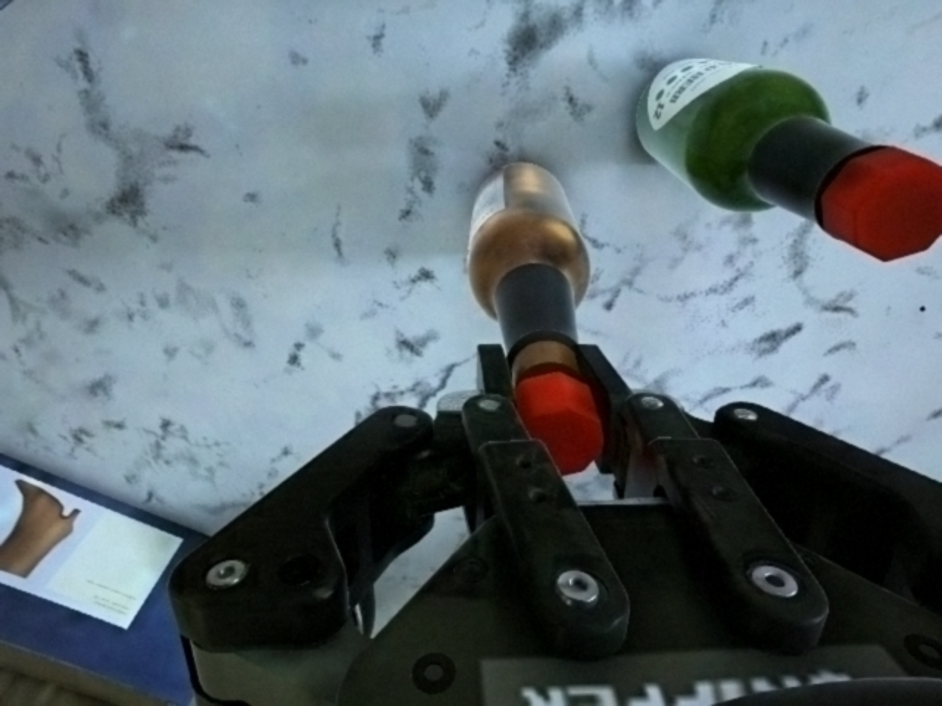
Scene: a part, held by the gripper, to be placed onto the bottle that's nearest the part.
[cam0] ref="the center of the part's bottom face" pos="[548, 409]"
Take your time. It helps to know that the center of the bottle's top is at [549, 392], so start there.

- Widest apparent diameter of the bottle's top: 71 px
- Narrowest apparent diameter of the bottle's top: 58 px
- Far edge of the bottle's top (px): [553, 420]
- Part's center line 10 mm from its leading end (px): [555, 434]
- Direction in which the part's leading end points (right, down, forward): [-0.07, -0.54, 0.84]
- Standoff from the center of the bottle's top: 11 mm
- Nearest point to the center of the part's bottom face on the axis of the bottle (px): [552, 415]
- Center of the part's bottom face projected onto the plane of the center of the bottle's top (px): [545, 386]
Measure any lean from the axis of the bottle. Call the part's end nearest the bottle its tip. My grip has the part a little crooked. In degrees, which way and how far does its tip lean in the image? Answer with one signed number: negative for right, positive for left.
5°
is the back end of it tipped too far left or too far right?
right
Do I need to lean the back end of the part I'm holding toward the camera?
Yes.
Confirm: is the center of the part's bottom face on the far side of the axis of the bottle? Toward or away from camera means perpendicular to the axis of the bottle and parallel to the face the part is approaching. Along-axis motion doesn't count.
No
